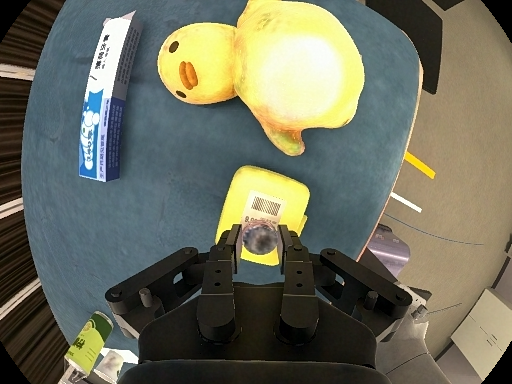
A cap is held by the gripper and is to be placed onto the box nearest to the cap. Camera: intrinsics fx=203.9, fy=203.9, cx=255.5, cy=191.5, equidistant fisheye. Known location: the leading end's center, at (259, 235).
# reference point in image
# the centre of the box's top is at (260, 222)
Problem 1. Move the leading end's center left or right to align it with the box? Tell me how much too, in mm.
right, 1.3 mm
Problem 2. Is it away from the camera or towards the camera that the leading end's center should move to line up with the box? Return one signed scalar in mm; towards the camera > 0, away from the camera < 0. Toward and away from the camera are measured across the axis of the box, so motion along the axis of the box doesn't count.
1.2
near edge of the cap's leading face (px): (259, 219)
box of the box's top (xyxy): [219, 174, 306, 263]
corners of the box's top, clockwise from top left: (241, 174), (306, 195), (277, 263), (219, 246)
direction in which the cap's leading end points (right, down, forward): [0.03, -0.30, 0.95]
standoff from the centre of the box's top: 23.3 mm
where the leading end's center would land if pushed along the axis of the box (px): (259, 224)
